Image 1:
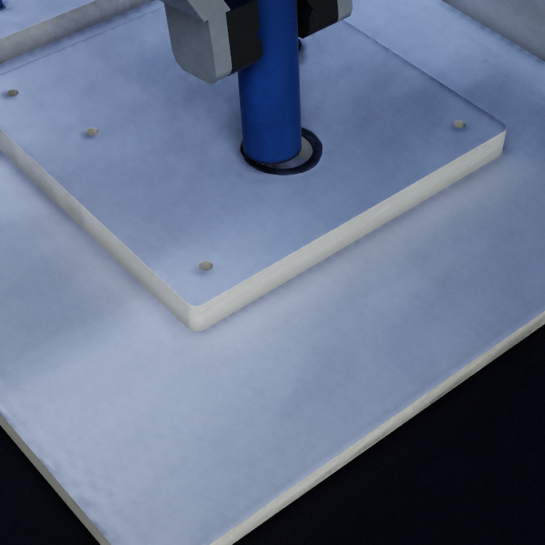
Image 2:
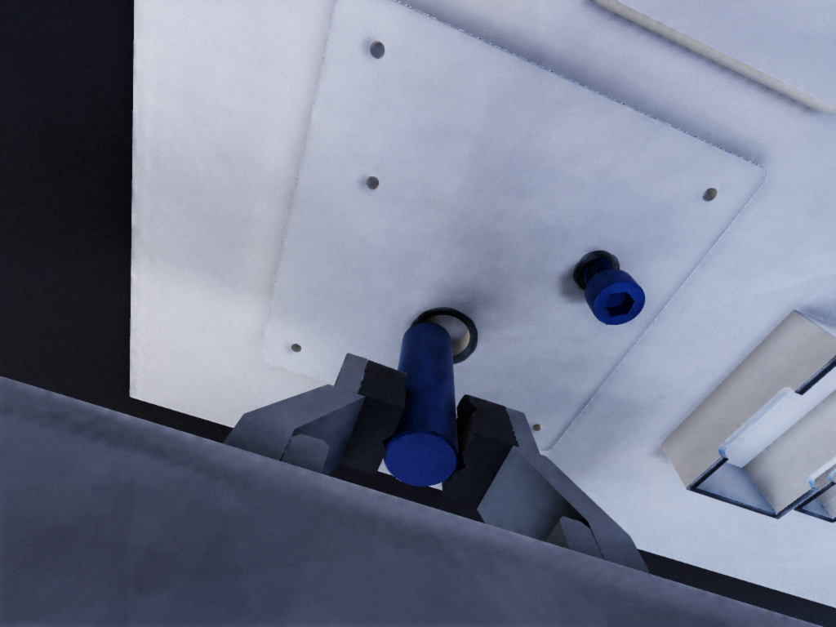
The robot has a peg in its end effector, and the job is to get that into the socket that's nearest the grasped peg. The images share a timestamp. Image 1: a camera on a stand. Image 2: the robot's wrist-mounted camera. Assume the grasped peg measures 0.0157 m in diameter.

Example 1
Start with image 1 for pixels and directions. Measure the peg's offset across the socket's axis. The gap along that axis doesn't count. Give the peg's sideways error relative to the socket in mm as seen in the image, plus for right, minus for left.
-2.3 mm
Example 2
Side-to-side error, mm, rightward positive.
-2.3 mm
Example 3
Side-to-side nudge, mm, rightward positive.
2.3 mm
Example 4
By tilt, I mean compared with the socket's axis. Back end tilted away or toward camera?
away
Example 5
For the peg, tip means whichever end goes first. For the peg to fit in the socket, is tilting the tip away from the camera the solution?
Yes
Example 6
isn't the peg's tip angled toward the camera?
yes
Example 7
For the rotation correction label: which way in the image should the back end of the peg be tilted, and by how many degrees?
Right, 4°
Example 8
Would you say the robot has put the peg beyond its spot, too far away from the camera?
No
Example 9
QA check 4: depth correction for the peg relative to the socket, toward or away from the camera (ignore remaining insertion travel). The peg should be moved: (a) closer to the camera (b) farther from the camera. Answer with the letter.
b
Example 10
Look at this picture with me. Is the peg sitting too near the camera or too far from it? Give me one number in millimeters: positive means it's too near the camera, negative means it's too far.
+4.5 mm
